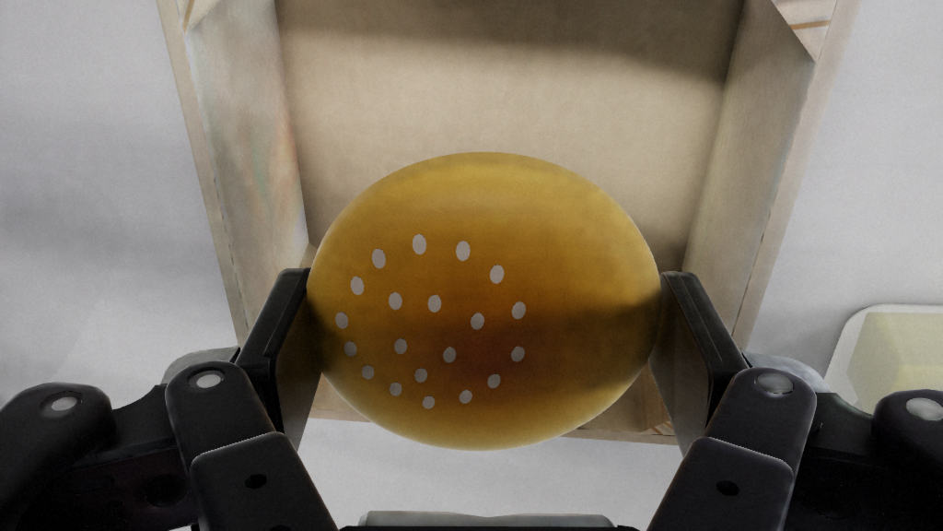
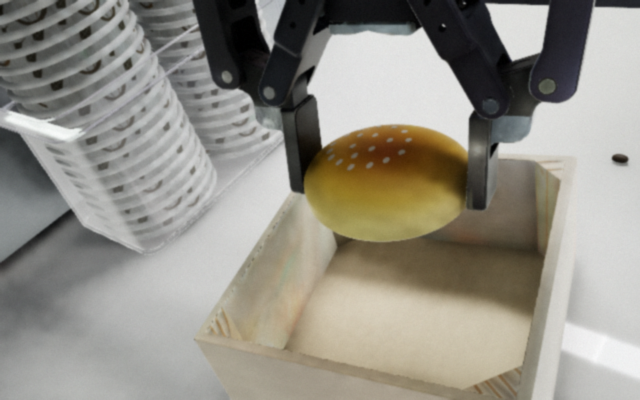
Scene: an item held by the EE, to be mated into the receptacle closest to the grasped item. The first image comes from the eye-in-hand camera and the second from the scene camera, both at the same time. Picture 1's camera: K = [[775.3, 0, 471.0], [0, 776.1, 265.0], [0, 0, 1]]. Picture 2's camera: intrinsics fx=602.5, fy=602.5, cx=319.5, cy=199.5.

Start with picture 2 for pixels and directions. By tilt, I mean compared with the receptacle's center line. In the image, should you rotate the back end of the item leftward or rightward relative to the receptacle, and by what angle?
Leftward, 6°
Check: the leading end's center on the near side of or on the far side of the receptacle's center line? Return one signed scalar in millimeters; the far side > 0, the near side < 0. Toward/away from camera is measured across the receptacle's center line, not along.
5.1
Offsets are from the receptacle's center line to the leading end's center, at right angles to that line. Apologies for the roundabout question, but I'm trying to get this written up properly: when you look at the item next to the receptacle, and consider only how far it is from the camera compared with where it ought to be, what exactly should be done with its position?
Move it closer to the camera
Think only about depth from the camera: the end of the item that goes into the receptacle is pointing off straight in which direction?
Toward the camera
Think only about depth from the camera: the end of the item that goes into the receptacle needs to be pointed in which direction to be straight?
Away from the camera
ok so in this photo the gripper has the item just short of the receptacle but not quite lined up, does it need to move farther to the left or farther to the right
farther to the left
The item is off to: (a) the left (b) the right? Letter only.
b
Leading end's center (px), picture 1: (482, 300)
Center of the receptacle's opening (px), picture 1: (485, 246)
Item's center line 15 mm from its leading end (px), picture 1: (483, 350)
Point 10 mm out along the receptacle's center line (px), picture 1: (482, 274)
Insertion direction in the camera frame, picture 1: [0.08, -0.63, 0.77]
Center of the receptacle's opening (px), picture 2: (393, 243)
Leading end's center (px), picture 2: (389, 188)
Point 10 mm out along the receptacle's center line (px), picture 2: (389, 226)
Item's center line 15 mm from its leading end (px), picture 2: (386, 158)
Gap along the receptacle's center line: 25.8 mm
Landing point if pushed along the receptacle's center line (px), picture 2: (400, 233)
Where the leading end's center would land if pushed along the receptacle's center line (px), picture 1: (490, 225)
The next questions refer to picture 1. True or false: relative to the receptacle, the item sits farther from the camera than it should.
False
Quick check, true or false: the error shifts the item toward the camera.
True
